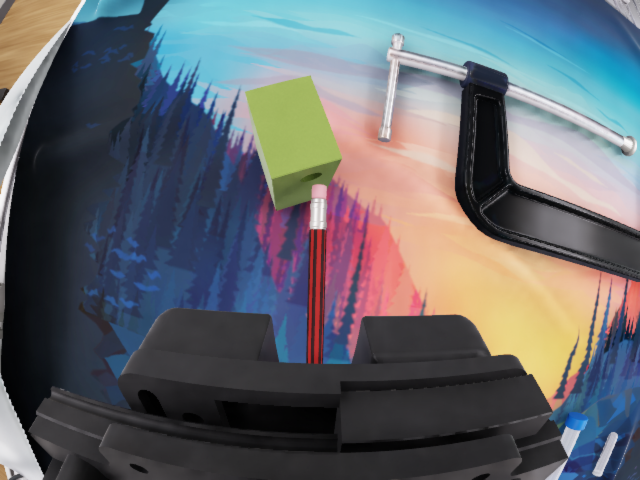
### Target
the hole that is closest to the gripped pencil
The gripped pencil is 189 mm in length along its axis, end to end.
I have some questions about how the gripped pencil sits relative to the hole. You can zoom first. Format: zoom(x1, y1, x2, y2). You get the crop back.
zoom(270, 140, 380, 250)
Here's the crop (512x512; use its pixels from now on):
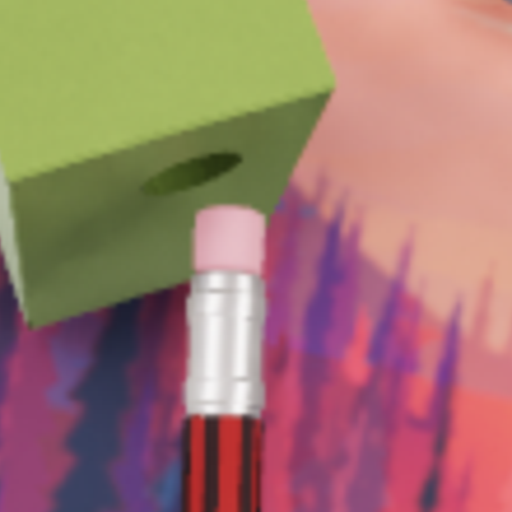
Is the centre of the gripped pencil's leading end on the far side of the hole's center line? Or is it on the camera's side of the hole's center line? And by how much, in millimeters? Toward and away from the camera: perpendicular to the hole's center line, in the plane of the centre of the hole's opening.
camera's side, 5.8 mm
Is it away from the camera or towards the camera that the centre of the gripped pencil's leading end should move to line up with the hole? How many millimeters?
away, 5.8 mm
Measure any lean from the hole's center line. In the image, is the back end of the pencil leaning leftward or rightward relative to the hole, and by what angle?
Leftward, 20.0°
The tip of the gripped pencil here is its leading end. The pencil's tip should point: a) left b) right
a
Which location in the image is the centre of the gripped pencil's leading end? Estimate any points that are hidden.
(229, 212)
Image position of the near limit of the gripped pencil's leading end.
(227, 204)
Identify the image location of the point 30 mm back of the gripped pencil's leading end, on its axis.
(221, 496)
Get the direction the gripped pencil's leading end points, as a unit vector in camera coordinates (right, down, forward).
[0.03, -1.00, 0.07]
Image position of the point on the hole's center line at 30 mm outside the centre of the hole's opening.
(278, 430)
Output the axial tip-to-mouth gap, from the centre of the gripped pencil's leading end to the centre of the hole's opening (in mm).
6.9 mm
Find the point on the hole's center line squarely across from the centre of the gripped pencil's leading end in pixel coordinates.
(211, 231)
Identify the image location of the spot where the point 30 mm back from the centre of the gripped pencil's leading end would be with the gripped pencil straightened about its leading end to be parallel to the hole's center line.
(321, 481)
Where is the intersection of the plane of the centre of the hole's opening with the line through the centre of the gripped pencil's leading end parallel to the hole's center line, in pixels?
(209, 153)
